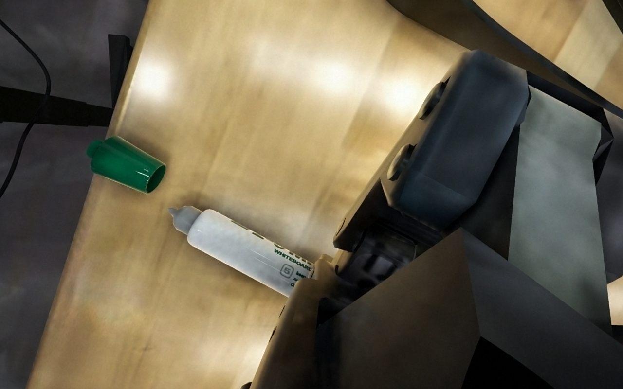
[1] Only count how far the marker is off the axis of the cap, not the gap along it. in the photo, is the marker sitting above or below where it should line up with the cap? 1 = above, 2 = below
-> 2
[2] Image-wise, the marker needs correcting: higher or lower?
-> Higher
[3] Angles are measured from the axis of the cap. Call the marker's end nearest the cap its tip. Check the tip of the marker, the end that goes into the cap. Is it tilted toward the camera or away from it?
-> Away from it
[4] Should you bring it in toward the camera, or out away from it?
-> In toward the camera
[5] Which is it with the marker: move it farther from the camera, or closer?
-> Move it closer to the camera, 2.1 mm.
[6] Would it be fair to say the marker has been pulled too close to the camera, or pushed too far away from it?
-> pushed
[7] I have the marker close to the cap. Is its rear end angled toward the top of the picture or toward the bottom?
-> Bottom
